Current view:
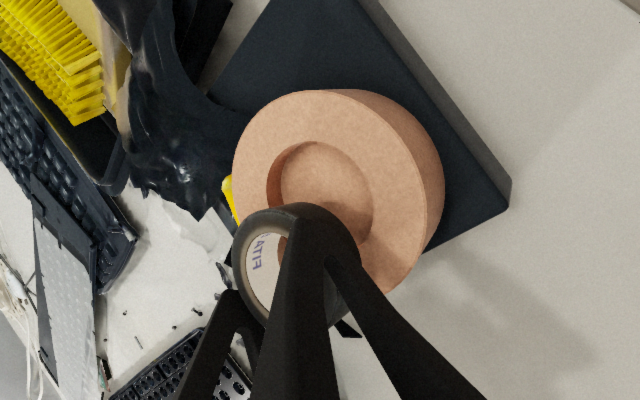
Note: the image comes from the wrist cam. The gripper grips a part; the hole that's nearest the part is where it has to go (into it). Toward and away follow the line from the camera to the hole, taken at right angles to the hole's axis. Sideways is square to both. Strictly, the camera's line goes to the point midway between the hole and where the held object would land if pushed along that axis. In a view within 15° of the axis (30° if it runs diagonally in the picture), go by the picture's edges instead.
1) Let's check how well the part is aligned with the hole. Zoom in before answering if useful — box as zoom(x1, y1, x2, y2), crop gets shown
zoom(110, 60, 450, 400)
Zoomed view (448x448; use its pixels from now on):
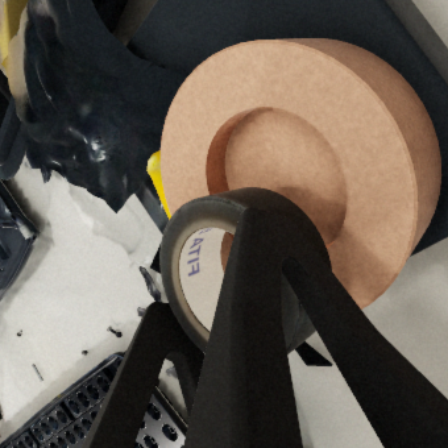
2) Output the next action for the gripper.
Tilt the part's back end 8° toward the bottom of the picture, pivoting on its leading end. Shift the part 17.8 mm toward the top of the picture and 12.3 mm to the near side. Then slide it straight in.
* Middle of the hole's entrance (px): [269, 192]
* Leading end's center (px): [259, 270]
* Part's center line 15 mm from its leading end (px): [226, 288]
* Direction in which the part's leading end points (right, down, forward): [0.57, -0.17, 0.81]
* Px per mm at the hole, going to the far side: 2.6
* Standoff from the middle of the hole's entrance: 10.6 mm
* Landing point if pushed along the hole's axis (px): [276, 256]
